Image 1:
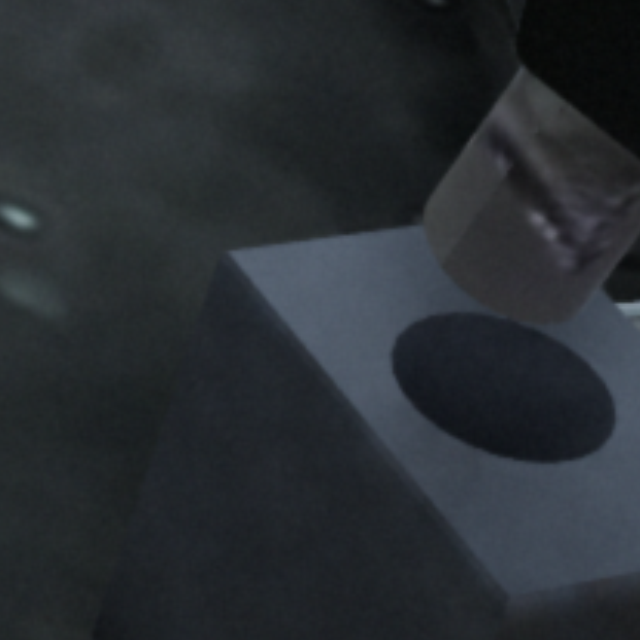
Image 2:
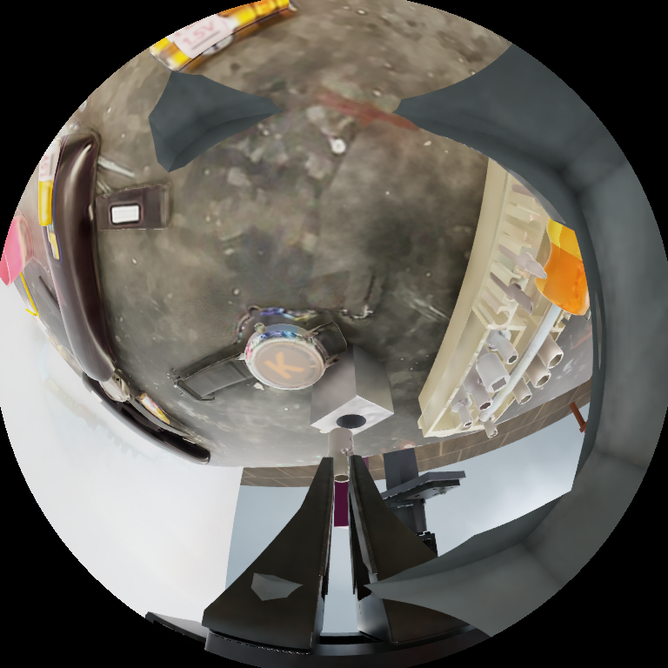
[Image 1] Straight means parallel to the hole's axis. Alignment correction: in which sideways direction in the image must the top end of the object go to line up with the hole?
Left

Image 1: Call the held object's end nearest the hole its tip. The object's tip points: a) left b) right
a

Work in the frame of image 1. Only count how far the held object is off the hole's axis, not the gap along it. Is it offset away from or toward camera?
Away

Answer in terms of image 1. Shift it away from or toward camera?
Toward

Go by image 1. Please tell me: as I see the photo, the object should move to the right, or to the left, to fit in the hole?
To the right
